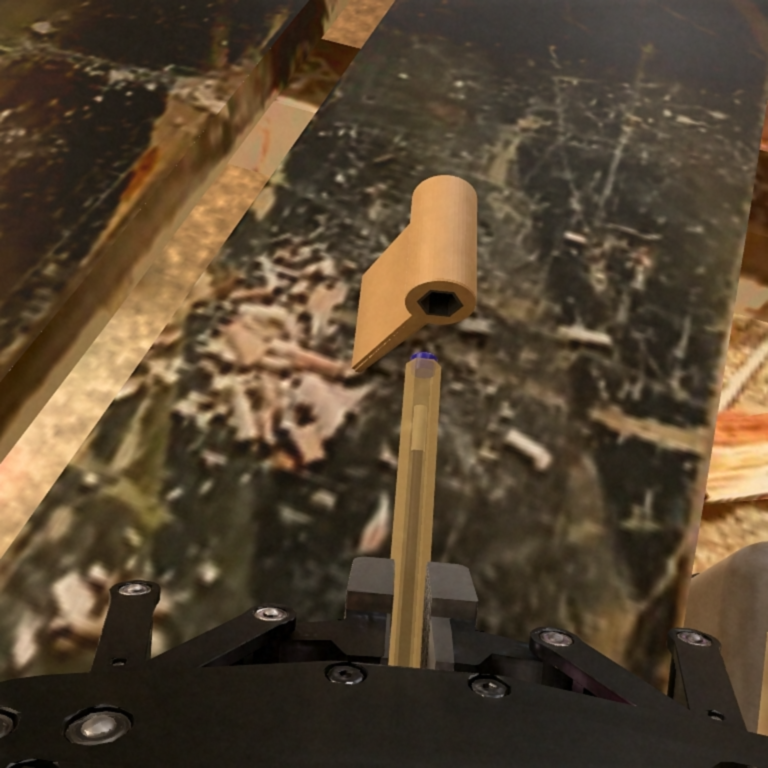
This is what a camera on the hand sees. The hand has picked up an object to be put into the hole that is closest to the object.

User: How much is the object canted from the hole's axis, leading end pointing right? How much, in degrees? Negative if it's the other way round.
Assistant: 1
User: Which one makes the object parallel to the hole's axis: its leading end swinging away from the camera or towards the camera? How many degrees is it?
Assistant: away, 7 degrees
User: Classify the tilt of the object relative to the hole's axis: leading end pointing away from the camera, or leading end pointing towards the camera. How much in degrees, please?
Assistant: towards, 7 degrees
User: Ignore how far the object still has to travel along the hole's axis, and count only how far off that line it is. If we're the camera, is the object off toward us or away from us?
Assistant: toward us
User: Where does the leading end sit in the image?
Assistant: [424, 357]
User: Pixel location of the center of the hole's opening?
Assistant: [440, 303]
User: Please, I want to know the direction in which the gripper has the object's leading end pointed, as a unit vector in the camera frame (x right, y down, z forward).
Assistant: [0.09, -0.91, 0.41]
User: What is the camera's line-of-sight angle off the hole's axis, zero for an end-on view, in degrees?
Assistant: 52 degrees
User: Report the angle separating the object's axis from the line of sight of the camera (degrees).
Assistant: 63 degrees
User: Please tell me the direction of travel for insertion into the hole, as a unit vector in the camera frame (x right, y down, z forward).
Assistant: [0.08, -0.86, 0.51]
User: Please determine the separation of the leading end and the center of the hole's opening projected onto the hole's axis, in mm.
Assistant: 18.5 mm
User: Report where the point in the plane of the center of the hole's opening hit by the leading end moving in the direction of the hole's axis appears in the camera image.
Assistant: [427, 291]
